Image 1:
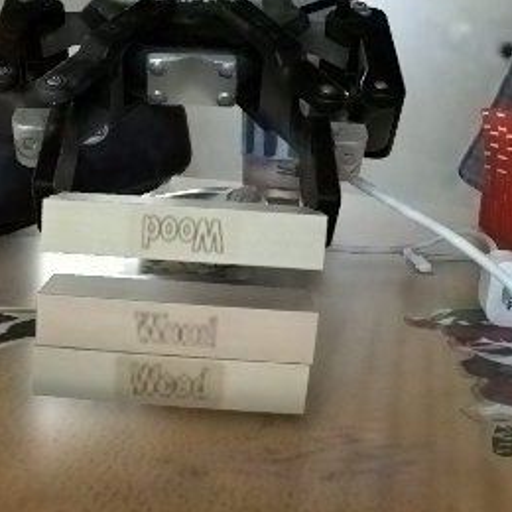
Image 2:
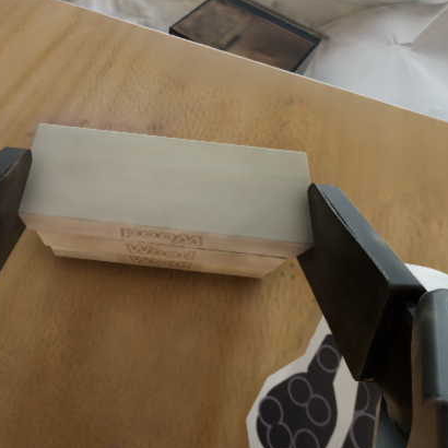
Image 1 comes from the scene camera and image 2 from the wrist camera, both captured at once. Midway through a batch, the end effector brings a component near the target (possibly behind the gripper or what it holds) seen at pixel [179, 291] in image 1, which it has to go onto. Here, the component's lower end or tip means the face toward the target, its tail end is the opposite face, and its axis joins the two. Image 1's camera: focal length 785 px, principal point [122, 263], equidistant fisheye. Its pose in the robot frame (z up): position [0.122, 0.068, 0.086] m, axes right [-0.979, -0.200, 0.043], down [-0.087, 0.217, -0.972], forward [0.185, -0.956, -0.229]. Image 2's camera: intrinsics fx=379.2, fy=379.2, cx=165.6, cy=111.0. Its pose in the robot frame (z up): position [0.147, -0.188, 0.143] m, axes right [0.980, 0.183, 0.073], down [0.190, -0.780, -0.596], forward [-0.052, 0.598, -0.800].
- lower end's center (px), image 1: [182, 254]
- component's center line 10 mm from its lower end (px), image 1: [184, 218]
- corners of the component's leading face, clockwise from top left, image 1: [40, 252], [57, 240], [310, 256], [323, 270]
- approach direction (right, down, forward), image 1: [-0.04, 0.97, 0.23]
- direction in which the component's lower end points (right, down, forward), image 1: [-0.05, 0.98, 0.17]
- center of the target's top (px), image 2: [165, 205]
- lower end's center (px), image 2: [165, 199]
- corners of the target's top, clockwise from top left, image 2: [56, 157], [280, 183], [288, 260], [33, 230]
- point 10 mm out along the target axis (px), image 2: [167, 192]
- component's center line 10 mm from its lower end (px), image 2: [168, 186]
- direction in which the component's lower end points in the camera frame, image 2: [-0.07, 0.54, 0.84]
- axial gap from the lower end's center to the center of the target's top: 10.0 mm
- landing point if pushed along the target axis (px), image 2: [163, 212]
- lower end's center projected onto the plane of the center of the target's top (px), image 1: [180, 289]
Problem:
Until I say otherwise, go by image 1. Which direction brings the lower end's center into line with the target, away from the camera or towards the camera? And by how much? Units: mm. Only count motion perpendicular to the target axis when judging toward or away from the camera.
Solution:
towards, 2.3 mm
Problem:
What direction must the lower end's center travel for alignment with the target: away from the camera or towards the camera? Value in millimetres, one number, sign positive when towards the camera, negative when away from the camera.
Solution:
2.3
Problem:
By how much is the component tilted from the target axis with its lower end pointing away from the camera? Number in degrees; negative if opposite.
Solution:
-3.7
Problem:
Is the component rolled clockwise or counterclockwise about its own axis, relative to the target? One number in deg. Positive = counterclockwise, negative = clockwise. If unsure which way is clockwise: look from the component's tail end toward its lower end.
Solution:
0.5
